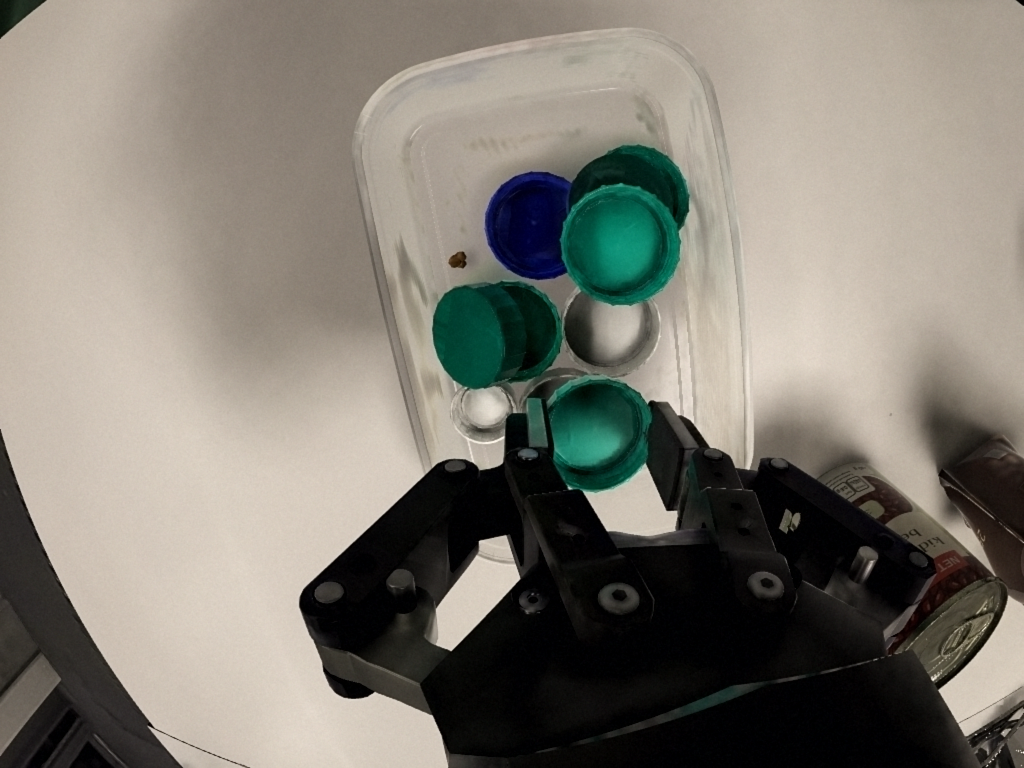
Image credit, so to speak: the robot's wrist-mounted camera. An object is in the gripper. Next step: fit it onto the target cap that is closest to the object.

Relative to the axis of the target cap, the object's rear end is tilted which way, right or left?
right
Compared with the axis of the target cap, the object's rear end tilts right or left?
right
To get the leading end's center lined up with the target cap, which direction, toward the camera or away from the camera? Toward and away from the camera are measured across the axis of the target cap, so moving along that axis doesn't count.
away
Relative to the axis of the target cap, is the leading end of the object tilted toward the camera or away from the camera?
away
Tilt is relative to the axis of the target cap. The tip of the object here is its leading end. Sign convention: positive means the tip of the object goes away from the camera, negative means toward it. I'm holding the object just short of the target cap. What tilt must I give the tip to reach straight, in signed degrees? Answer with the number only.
-4
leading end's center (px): (592, 427)
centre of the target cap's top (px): (565, 420)
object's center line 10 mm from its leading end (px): (597, 436)
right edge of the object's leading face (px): (645, 414)
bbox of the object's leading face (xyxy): [538, 373, 645, 477]
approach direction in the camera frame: [0.05, -0.30, 0.95]
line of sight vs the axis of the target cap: 22°
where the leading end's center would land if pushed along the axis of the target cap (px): (587, 407)
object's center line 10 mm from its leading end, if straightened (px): (595, 438)
